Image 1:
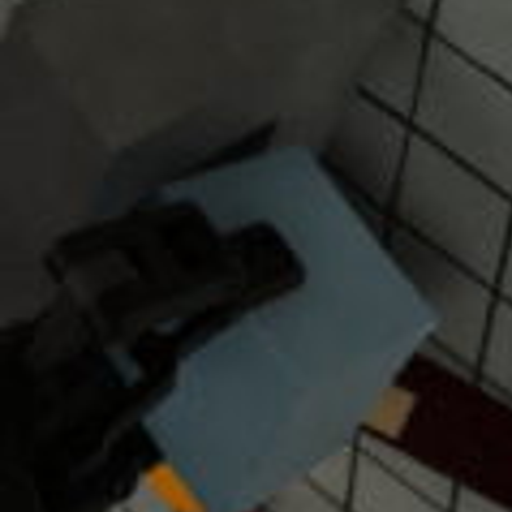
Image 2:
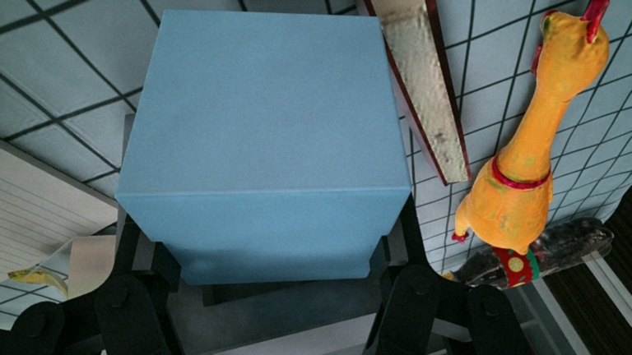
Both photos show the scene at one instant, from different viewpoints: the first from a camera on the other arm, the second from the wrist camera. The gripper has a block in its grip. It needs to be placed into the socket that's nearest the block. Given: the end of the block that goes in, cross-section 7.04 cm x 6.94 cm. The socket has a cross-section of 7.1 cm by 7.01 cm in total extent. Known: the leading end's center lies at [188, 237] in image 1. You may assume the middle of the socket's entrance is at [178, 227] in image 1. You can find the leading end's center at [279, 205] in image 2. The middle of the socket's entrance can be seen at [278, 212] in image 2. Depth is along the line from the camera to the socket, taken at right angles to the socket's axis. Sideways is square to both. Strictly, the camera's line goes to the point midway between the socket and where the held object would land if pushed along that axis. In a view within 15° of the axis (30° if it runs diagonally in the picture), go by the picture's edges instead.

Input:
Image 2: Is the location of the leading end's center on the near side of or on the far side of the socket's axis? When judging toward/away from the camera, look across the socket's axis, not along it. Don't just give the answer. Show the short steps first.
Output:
Image 2: leading end at [279, 205], socket at [278, 212]
Image 1: leading end at [188, 237], socket at [178, 227]
Let g be the gap along the axis, d the offset away from image 2's camera, and s the offset to the right in image 2
s ≈ 0.4 mm
In image 2 it looks 3.0 mm out along the axis: 0.53 g + 0.85 d = 3.0
In image 1 it looks 4.3 mm out along the axis: 0.96 g + 0.2 d + 0.21 s = 4.3
Solving: g = 4.2 mm, d = 0.9 mm
=> far side

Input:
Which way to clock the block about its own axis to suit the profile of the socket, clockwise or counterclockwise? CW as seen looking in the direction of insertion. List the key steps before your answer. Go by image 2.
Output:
Across its leading end, its midline runs from [198, 206] to [357, 204]
Matched to the socket, that would run from [198, 221] to [354, 190]
So it's rolled about 11° clockwise
=> counterclockwise

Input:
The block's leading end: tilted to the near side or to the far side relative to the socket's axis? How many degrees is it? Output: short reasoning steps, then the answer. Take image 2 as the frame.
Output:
Leading end at [279, 205]
50 mm back along its center line: [273, 133]
If it were straight, that would be at [273, 124]
The difference has a component of 8.4 px to the near side
At about 2.17 px/mm, that's 8.4 / 2.17 = 3.9 mm
Its tail end leans asin(3.9 / 50) = 4° that way, so its leading end points to the far side
=> 4° to the far side

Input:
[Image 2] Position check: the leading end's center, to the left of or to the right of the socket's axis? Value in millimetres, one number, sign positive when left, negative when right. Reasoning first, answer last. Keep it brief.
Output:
Leading end at [279, 205], socket at [278, 212]
Gap along the axis ≈ 4.2 mm
Pushed straight in, it lands at [279, 210]
Its miss has a component of 0.9 px right
Scale that way ≈ 2.24 px/mm
Offset = 0.9 / 2.24 = 0.4 mm
=> -0.4
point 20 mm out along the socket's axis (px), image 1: [218, 277]
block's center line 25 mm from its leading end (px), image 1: [234, 302]
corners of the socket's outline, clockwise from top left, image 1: [128, 205], [284, 112], [221, 244], [79, 342]
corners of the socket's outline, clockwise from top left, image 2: [193, 166], [333, 143], [379, 266], [203, 307]
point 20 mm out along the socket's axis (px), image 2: [276, 186]
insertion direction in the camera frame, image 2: [-0.04, 0.60, 0.80]
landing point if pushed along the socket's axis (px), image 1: [180, 226]
